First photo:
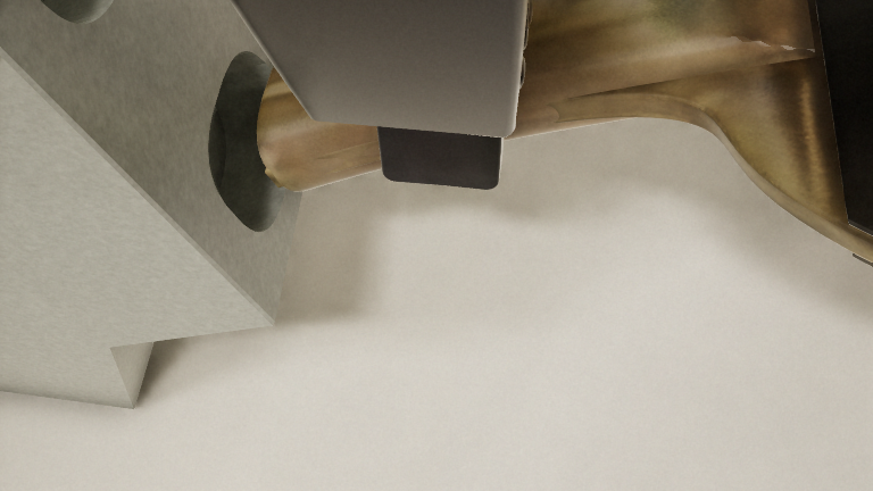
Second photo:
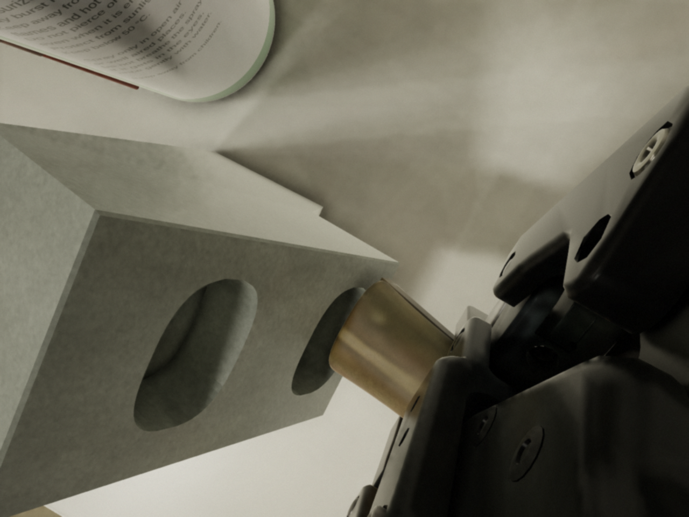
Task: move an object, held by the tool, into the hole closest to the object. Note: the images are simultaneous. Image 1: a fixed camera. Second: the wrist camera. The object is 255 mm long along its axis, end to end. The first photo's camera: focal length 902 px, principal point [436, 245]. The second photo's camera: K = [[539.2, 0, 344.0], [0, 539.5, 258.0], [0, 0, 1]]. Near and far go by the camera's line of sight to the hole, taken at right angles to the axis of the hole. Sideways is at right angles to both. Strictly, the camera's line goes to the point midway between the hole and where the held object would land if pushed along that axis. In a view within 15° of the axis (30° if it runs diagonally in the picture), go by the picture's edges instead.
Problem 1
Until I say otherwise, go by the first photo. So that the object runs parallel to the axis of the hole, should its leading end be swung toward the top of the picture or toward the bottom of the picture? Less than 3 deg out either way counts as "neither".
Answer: neither

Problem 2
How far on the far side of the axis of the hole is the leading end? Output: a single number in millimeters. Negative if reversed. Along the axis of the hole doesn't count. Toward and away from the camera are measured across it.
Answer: 10

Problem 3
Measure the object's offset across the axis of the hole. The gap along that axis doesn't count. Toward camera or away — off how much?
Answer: 10 mm away from the camera.

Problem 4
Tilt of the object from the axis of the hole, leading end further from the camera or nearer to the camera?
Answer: Further
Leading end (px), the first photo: [287, 119]
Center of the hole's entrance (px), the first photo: [255, 139]
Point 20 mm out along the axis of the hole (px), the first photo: [344, 120]
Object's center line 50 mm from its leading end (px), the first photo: [513, 71]
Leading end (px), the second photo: [359, 322]
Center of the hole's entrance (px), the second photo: [331, 341]
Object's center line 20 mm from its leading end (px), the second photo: [408, 360]
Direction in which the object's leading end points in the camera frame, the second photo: [-0.70, -0.50, 0.50]
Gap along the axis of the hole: 3 mm
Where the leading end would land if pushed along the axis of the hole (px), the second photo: [351, 316]
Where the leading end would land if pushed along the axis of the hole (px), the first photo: [274, 122]
